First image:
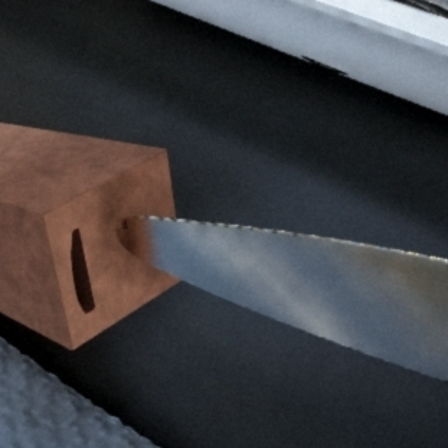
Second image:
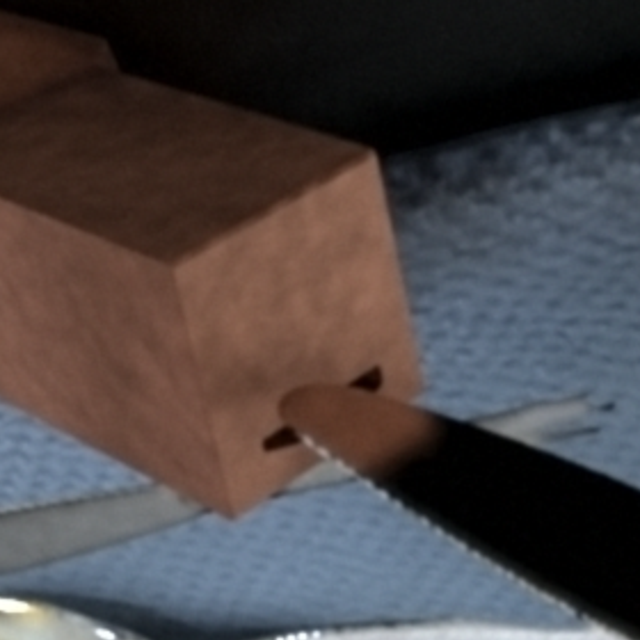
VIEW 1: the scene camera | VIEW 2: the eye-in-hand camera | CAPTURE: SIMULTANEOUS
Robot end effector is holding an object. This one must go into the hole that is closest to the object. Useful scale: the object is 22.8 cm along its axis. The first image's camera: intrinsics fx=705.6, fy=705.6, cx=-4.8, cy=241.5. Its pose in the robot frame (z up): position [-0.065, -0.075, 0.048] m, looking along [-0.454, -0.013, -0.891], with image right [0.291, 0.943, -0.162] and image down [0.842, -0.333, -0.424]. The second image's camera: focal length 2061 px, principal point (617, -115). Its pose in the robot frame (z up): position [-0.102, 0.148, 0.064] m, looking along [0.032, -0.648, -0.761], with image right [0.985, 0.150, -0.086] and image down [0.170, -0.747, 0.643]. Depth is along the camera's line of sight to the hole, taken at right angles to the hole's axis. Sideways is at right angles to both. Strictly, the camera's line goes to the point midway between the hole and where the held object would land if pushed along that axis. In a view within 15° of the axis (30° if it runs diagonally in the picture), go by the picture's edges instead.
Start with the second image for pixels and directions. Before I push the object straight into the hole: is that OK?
No. Shift the object 10.2 mm away from the camera. Then guide it straight in.
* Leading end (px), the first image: (116, 231)
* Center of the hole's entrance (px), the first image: (80, 273)
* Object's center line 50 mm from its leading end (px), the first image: (369, 308)
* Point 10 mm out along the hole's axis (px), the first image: (115, 287)
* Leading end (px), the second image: (289, 393)
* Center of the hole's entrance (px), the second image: (325, 414)
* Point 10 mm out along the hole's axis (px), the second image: (379, 439)
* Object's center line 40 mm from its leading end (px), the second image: (530, 510)
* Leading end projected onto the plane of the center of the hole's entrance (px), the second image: (269, 385)
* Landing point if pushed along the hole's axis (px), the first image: (103, 227)
